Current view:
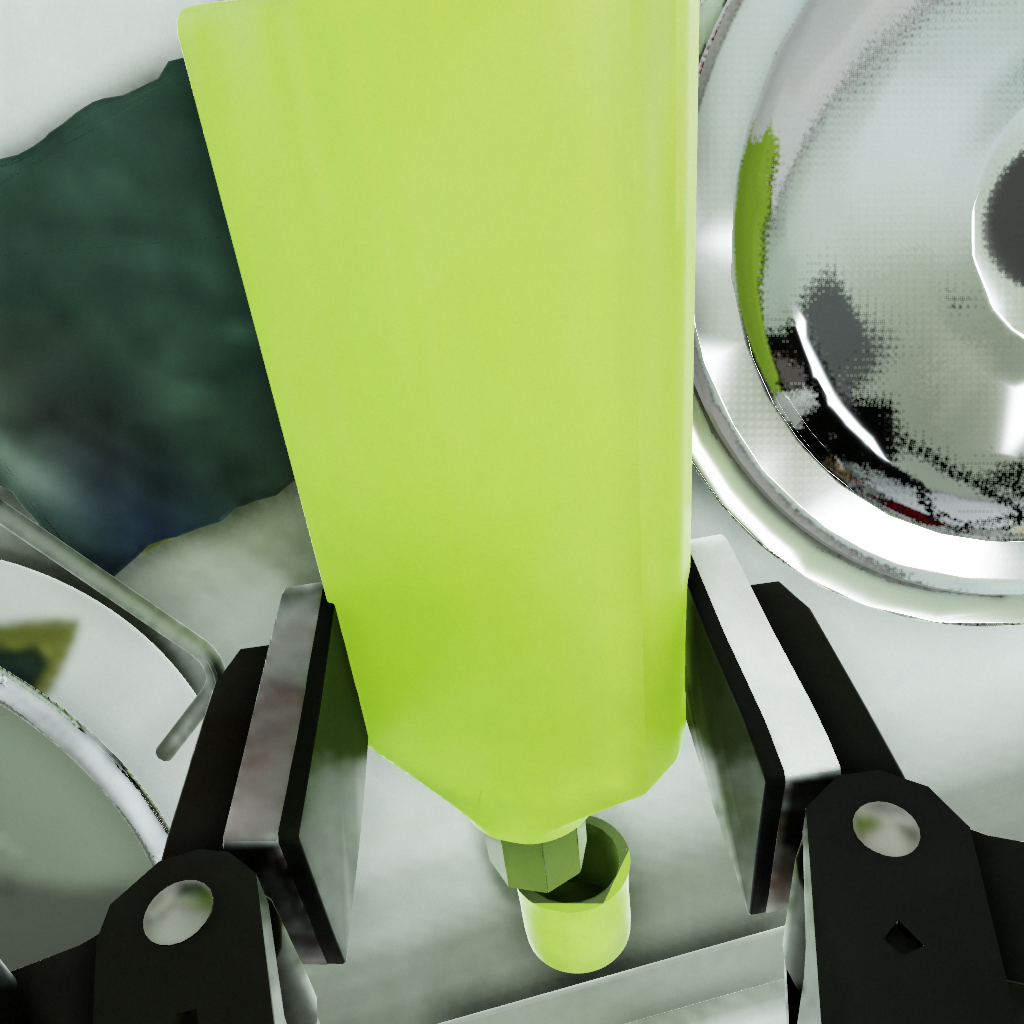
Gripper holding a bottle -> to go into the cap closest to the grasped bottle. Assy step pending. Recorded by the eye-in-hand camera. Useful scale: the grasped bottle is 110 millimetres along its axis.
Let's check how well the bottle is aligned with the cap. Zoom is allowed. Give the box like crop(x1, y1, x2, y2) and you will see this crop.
crop(360, 434, 950, 1024)
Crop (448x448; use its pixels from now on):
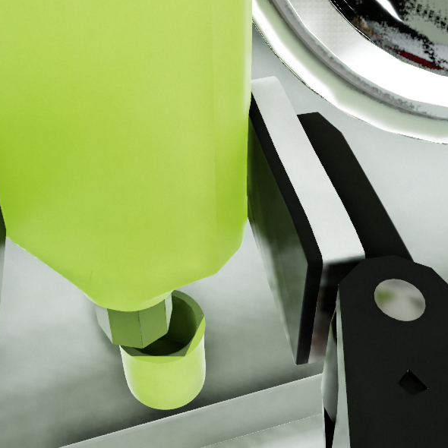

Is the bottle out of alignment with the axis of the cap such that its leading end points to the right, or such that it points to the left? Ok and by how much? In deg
1 degree left

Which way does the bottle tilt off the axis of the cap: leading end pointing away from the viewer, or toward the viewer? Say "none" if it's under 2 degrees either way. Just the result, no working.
Away

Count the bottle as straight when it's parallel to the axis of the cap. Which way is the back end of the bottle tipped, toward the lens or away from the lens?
Toward the lens

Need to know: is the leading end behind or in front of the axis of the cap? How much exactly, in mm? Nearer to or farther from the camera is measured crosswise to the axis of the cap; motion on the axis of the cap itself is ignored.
8.5 mm in front

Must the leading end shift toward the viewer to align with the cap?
No

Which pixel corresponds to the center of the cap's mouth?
(159, 323)

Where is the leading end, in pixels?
(135, 315)

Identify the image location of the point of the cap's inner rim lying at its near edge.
(164, 356)

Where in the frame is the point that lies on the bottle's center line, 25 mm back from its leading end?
(123, 224)

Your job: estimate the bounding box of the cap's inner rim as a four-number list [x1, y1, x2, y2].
[122, 294, 197, 356]

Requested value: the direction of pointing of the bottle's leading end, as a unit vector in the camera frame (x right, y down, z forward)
[0.10, 0.84, 0.53]

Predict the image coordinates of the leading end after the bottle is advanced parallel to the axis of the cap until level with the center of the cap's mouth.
(142, 360)
